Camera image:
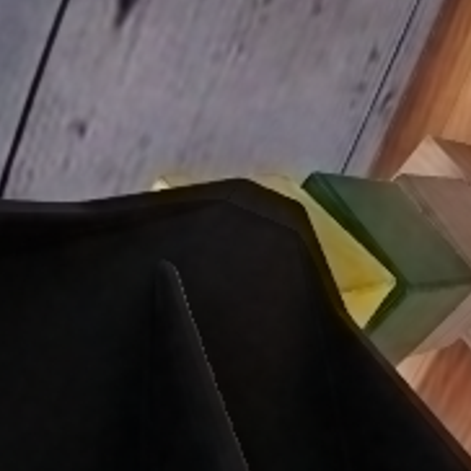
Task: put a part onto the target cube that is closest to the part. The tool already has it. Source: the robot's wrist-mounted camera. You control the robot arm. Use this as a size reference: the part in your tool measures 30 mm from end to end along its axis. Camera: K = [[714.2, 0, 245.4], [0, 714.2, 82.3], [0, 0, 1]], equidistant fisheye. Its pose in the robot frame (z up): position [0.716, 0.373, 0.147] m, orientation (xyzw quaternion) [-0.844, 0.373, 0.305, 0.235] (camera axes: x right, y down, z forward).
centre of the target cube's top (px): (310, 281)
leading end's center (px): (299, 285)
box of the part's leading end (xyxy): [217, 171, 400, 397]
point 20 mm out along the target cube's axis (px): (230, 285)
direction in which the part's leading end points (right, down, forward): [0.68, 0.09, 0.73]
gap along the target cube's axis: 2.9 mm
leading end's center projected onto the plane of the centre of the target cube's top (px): (310, 284)
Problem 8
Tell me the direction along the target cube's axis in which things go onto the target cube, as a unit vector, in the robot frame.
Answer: [0.00, 0.00, -1.00]
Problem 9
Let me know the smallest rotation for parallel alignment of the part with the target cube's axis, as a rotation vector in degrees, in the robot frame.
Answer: [-4, 3, 0]
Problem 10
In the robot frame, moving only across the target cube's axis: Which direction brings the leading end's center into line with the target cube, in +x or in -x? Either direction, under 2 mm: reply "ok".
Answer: ok
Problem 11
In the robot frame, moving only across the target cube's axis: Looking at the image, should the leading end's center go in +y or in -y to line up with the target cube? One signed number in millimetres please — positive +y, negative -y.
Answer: 0.4
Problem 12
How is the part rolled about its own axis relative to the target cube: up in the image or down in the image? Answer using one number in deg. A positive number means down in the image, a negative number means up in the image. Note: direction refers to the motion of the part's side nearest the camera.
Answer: -7
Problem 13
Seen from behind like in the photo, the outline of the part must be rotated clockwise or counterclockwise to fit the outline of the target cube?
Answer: clockwise
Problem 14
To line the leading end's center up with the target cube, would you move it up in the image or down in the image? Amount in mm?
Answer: up, 0.6 mm
